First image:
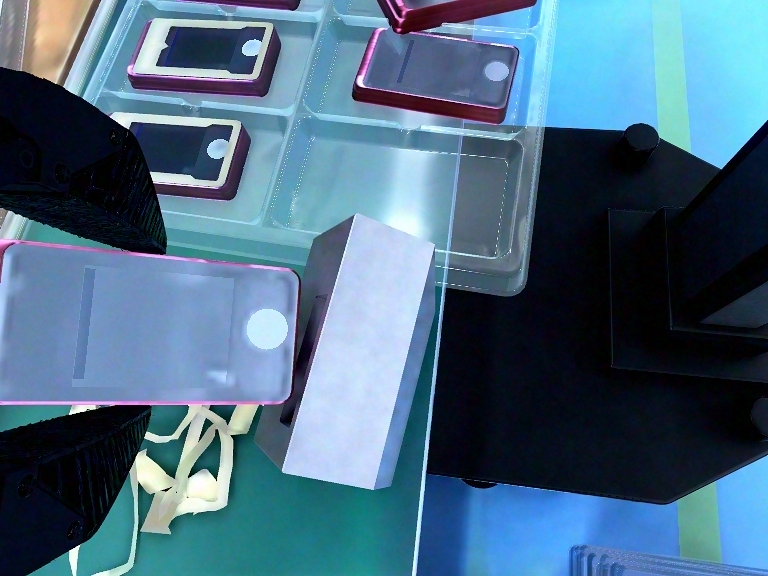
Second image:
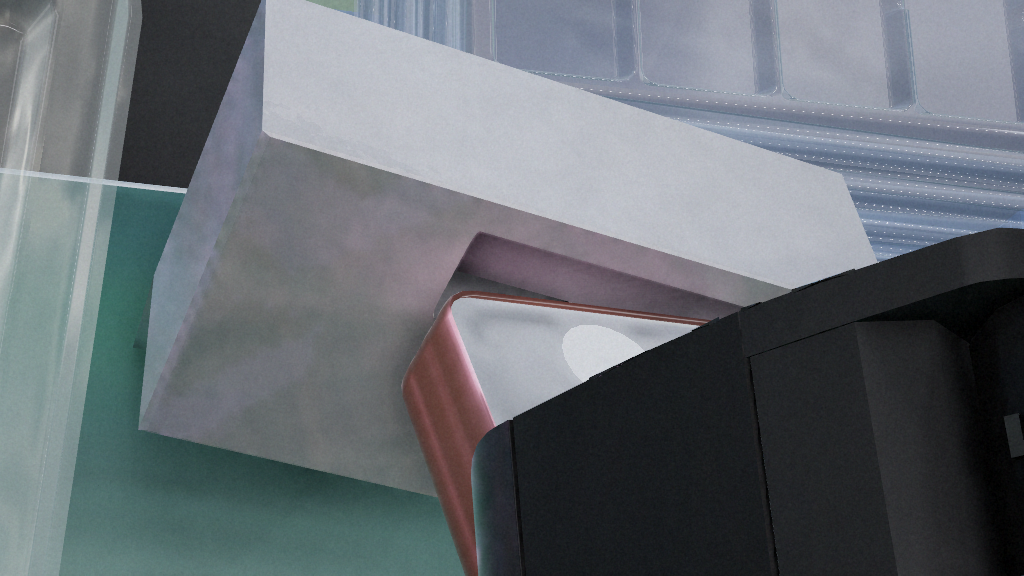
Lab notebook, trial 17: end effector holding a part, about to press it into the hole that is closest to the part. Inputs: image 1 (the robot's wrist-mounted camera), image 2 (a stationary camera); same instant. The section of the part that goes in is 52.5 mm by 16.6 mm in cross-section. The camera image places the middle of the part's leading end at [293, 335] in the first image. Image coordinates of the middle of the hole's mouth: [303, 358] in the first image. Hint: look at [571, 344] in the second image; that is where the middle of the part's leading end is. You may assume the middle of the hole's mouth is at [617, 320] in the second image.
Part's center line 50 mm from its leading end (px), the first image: [157, 328]
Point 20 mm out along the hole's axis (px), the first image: [254, 344]
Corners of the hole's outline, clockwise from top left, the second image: [476, 230], [800, 322], [744, 401], [429, 318]
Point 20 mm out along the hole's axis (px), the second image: [638, 415]
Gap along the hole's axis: 6 mm
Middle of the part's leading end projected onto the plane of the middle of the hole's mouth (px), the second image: [566, 316]
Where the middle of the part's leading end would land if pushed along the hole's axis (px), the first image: [307, 339]
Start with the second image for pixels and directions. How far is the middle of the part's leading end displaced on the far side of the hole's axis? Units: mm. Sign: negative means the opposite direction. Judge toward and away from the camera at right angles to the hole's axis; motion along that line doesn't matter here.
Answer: -3
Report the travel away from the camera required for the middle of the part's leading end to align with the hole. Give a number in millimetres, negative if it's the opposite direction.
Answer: 3
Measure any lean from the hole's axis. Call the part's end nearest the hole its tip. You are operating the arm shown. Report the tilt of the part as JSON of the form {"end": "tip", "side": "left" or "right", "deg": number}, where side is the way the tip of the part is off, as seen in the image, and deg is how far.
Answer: {"end": "tip", "side": "left", "deg": 11}
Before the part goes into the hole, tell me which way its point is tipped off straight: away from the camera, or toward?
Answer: Toward
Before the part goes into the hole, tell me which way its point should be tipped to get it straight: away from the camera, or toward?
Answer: Away
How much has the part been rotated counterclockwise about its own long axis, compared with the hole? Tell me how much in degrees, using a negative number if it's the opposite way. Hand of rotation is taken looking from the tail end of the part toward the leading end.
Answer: -1
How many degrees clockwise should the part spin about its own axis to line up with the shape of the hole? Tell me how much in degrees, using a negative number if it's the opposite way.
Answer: -1
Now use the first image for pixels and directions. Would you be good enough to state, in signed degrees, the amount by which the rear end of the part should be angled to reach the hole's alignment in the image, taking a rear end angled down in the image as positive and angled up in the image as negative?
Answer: -13°
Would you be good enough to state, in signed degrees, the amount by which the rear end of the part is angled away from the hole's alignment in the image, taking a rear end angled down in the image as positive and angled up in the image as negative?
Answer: +13°
